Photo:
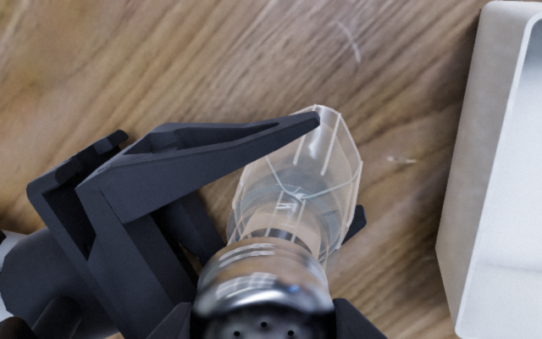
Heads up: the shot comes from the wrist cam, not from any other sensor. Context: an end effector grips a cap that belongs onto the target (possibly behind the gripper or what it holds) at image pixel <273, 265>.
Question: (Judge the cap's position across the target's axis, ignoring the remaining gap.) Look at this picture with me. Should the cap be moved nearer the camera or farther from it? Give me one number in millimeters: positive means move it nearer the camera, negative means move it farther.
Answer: -4 mm
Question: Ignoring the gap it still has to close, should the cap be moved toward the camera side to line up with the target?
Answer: No
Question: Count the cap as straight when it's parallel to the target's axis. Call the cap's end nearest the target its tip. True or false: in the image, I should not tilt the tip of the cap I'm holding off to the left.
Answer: True
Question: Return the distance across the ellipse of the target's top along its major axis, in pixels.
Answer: 103
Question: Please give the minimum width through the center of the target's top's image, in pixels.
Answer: 84
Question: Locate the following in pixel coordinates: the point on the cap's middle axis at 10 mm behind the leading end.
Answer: (263, 319)
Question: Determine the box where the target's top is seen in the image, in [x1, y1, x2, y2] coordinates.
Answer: [225, 220, 324, 307]
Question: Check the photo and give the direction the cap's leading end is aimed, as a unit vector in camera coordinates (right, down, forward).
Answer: [-0.03, -0.40, 0.92]
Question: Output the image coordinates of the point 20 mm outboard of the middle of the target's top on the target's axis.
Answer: (259, 309)
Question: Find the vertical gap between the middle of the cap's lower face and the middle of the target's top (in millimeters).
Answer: 18
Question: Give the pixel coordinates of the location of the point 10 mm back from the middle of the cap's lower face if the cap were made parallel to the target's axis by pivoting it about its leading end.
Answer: (254, 318)
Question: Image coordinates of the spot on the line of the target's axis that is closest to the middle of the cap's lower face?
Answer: (260, 304)
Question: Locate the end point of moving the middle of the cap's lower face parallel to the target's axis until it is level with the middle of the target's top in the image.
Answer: (275, 254)
